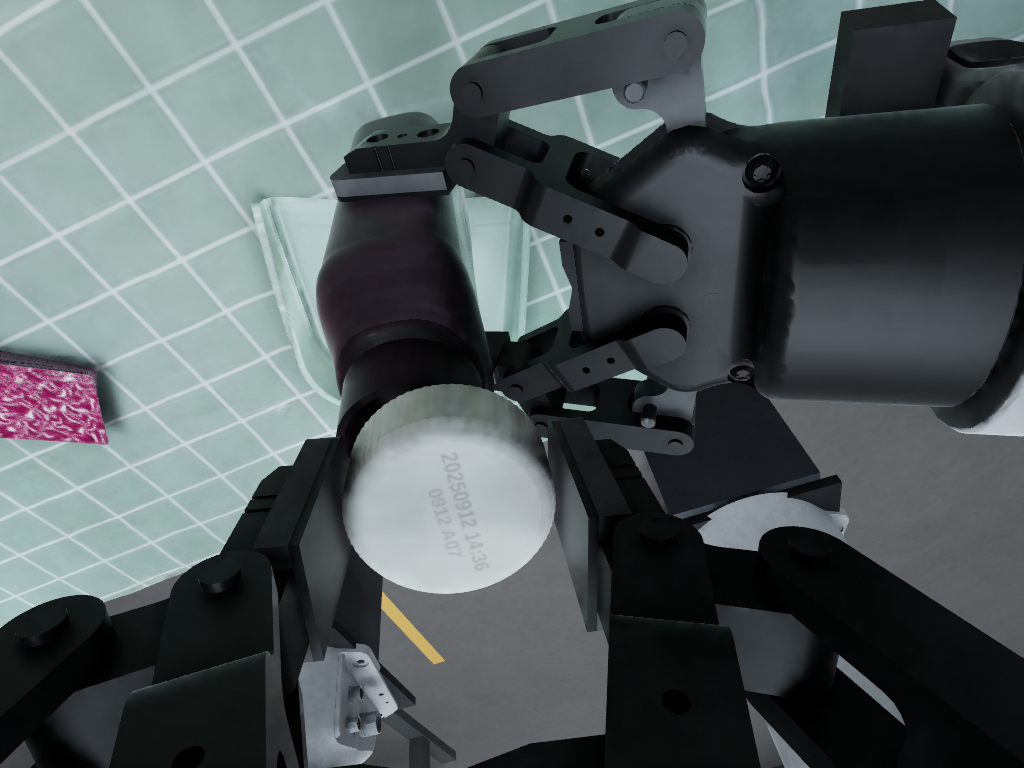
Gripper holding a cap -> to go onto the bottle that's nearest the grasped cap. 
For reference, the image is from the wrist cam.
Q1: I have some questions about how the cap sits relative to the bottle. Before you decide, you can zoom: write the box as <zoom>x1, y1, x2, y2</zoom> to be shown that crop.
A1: <zoom>210, 220, 610, 620</zoom>
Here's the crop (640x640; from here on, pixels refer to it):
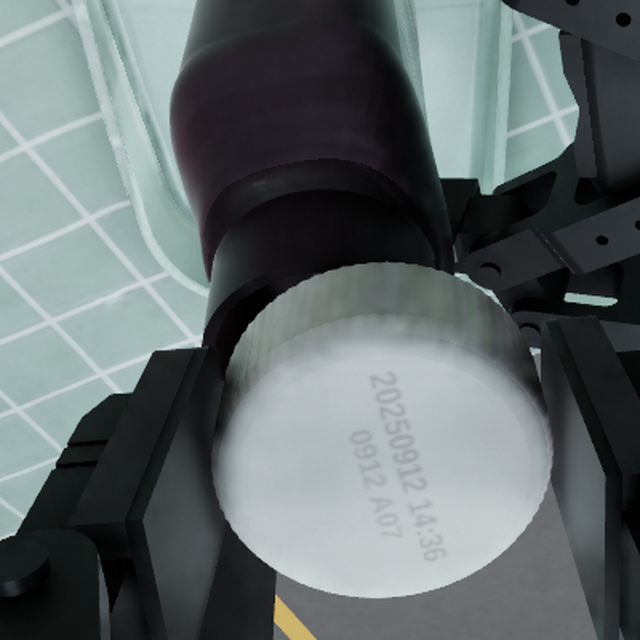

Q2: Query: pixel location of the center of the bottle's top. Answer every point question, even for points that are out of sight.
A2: (325, 356)

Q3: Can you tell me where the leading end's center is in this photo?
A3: (383, 400)

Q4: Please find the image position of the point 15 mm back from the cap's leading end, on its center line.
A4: (386, 471)

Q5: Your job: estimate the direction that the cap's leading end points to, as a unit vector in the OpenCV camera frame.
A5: [-0.11, -0.44, 0.89]

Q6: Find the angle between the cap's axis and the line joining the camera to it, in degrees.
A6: 34.1°

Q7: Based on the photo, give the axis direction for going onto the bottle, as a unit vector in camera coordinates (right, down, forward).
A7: [-0.12, -0.63, 0.77]

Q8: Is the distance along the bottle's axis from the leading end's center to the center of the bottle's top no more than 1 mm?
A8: No

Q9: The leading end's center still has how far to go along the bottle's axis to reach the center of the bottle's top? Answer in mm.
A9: 12.9 mm

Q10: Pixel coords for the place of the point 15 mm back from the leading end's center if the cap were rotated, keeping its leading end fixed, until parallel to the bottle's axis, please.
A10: (388, 492)

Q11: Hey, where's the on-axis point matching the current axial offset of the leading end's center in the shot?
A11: (324, 423)

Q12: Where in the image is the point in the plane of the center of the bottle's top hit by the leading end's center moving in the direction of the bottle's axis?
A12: (379, 334)

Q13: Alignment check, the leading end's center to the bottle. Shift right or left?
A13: Left

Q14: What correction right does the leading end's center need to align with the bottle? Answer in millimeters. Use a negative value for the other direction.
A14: -7.9

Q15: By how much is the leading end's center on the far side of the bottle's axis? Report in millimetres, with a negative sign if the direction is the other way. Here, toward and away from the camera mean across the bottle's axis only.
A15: -4.1

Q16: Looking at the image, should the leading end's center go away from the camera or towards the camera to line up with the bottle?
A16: Away

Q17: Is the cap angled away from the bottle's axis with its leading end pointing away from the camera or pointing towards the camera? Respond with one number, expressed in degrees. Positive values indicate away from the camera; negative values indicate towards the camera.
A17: +13.1

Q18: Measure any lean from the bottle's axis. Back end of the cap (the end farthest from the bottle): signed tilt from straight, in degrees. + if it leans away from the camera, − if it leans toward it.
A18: -13.1°

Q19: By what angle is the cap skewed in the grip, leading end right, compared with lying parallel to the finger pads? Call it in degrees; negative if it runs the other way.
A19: -0.7
